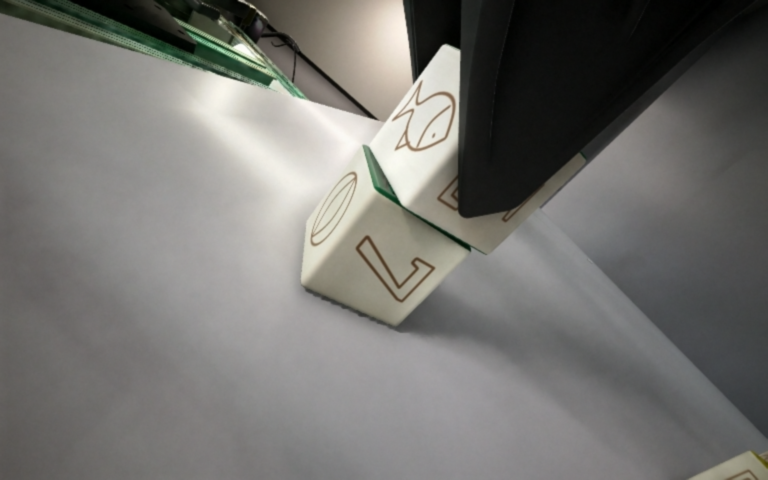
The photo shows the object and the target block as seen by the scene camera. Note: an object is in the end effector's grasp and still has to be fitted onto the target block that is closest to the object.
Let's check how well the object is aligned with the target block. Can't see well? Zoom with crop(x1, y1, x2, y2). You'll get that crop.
crop(290, 80, 520, 310)
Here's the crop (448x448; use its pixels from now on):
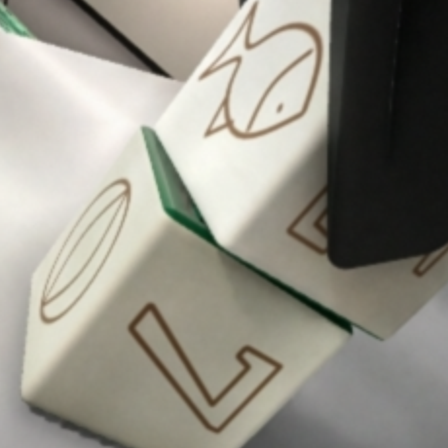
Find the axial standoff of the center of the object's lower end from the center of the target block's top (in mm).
0
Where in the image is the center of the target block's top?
(243, 219)
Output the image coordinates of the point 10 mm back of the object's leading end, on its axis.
(315, 174)
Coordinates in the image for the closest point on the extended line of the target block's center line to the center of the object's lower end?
(244, 218)
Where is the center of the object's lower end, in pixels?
(263, 234)
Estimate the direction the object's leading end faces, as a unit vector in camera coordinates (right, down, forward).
[-0.61, 0.71, 0.37]
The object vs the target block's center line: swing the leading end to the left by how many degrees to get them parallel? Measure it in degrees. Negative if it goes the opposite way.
0.2
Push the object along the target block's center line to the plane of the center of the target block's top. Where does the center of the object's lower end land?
(262, 235)
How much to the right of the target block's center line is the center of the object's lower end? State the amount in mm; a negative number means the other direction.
3
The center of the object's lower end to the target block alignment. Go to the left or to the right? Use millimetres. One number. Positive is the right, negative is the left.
-3
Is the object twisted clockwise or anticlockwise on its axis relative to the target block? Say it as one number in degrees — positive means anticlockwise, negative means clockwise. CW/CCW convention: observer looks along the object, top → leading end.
9.0
